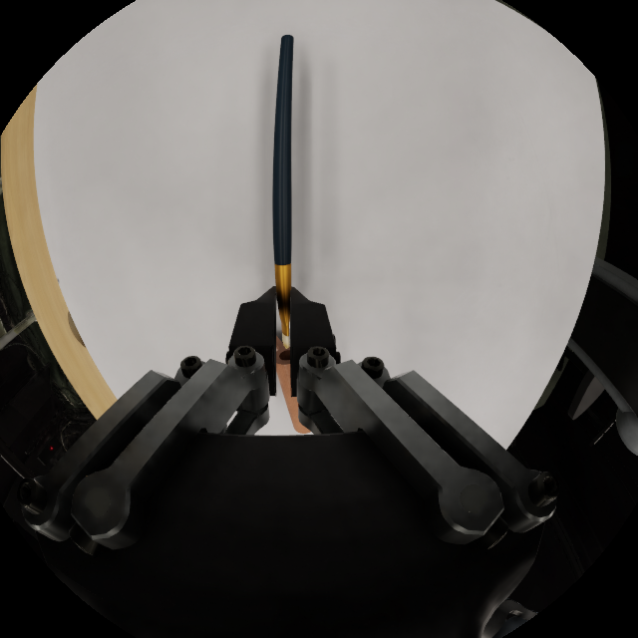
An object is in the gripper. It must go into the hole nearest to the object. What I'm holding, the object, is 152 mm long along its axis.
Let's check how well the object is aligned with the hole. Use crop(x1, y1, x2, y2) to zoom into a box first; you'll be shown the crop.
crop(240, 290, 340, 390)
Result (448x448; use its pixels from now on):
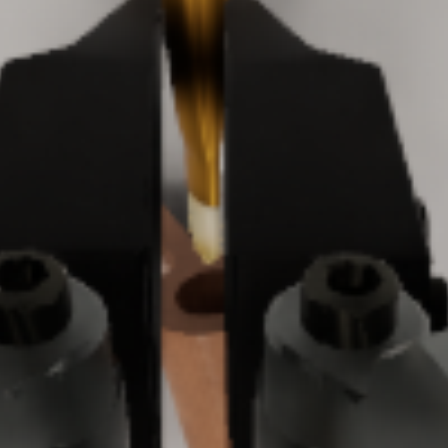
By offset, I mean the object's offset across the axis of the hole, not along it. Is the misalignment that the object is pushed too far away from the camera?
Yes
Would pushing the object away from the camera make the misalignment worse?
Yes
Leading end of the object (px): (206, 261)
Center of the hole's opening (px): (211, 292)
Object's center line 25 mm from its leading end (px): (197, 59)
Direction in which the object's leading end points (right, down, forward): [-0.02, 0.89, 0.46]
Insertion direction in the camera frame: [0.12, 0.86, 0.49]
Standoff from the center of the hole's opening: 3.0 mm
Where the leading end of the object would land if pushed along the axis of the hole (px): (211, 282)
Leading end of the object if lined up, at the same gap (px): (206, 270)
